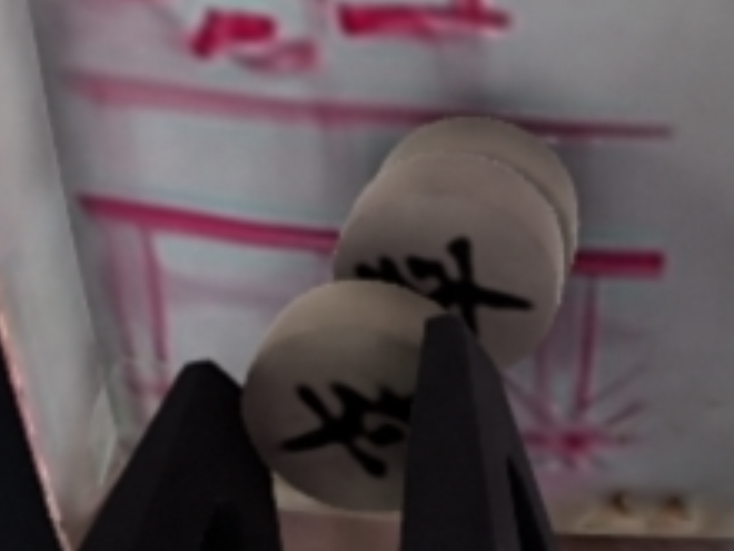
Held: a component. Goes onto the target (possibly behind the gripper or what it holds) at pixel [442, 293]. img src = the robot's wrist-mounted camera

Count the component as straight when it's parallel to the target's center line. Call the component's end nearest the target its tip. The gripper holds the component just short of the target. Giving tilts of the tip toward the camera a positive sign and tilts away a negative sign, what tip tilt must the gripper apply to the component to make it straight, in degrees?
+4.1°

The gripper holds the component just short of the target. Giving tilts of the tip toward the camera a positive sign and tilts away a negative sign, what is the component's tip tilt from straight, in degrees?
-4.1°

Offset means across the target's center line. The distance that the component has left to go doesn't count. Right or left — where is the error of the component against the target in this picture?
Left

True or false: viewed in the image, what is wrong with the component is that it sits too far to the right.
False

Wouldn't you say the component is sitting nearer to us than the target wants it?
No

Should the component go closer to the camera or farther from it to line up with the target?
Closer

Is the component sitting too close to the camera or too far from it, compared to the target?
Too far
